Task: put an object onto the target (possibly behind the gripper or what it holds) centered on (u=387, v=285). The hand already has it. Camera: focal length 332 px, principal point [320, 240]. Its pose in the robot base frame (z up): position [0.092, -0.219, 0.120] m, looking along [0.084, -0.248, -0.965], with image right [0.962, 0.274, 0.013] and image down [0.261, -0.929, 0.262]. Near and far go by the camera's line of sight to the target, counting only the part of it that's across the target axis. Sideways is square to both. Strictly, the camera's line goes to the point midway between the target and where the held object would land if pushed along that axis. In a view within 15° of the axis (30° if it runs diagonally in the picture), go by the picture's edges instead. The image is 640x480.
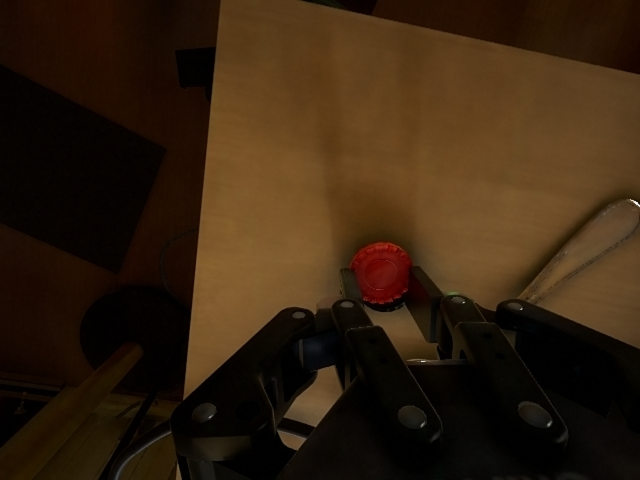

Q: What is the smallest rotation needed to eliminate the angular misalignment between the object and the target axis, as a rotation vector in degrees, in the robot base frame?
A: [-3, -3, 0]
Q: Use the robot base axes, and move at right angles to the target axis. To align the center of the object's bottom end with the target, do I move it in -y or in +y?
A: -y
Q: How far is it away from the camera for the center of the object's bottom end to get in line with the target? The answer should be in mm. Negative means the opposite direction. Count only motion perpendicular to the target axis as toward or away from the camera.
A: +10.2
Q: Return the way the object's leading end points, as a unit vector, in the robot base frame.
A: [-0.05, 0.05, -1.00]
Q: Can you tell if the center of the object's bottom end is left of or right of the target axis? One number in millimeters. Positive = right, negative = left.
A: 0.0
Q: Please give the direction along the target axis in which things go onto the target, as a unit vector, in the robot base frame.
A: [0.00, 0.00, -1.00]
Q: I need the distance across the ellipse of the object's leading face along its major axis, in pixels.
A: 63 px
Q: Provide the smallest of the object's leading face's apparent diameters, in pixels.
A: 56 px
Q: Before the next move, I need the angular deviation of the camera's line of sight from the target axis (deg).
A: 26°
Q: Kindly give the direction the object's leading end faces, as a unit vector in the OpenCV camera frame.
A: [-0.04, -0.32, 0.95]
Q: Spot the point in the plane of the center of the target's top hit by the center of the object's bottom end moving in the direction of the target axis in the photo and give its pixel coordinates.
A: [378, 269]
